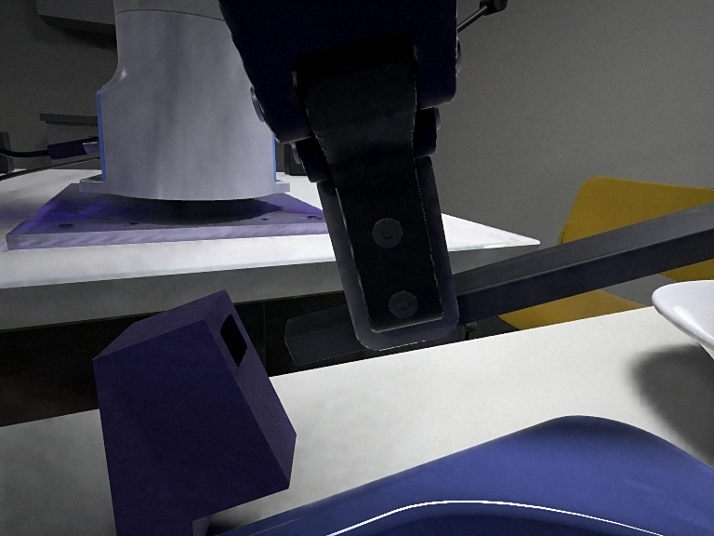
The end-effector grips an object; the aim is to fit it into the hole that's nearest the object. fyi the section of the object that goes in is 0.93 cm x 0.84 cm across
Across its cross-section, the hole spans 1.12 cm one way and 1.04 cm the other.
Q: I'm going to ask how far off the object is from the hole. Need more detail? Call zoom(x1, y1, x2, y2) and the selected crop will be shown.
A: zoom(180, 250, 360, 430)
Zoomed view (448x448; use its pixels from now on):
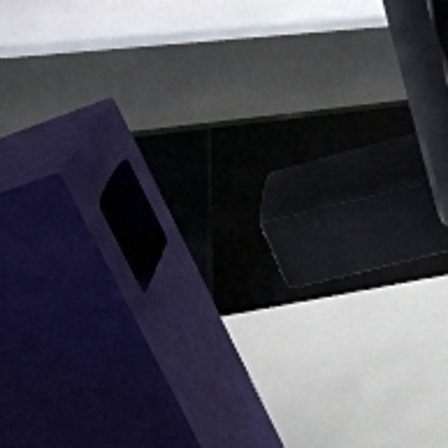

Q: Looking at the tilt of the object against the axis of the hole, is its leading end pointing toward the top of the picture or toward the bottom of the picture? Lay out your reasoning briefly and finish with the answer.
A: Leading end at (276, 230)
10 mm back along its center line: (377, 202)
If it were straight, that would be at (375, 194)
The difference has a component of 8.6 px toward the bottom of the picture
At about 10.74 px/mm, that's 8.6 / 10.74 = 0.8 mm
Its tail end leans asin(0.8 / 10) = 5° that way, so its leading end points toward the top of the picture
=> up

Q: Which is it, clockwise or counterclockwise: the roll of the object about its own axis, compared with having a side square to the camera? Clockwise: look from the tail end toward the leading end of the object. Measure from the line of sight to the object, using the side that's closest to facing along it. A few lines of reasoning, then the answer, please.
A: Across its leading end, its midline runs from (261, 194) to (291, 264)
Square to the camera, that would run from (265, 186) to (287, 274)
So it's rolled about 33° counterclockwise
=> counterclockwise

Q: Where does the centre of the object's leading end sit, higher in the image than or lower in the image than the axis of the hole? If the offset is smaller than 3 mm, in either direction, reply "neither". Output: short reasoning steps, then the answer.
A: Leading end at (276, 230), hole at (134, 221)
Gap along the axis ≈ 13.0 mm
Pushed straight in, it lands at (149, 275)
Its miss has a component of 55.9 px toward the bottom of the picture
Scale that way ≈ 10.51 px/mm
Offset = 55.9 / 10.51 = 5.3 mm
=> lower

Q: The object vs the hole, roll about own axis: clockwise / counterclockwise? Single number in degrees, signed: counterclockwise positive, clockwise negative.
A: 9

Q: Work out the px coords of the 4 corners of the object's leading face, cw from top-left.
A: (265, 169), (293, 238), (288, 293), (256, 221)

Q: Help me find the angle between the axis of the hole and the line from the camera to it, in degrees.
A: 69 degrees
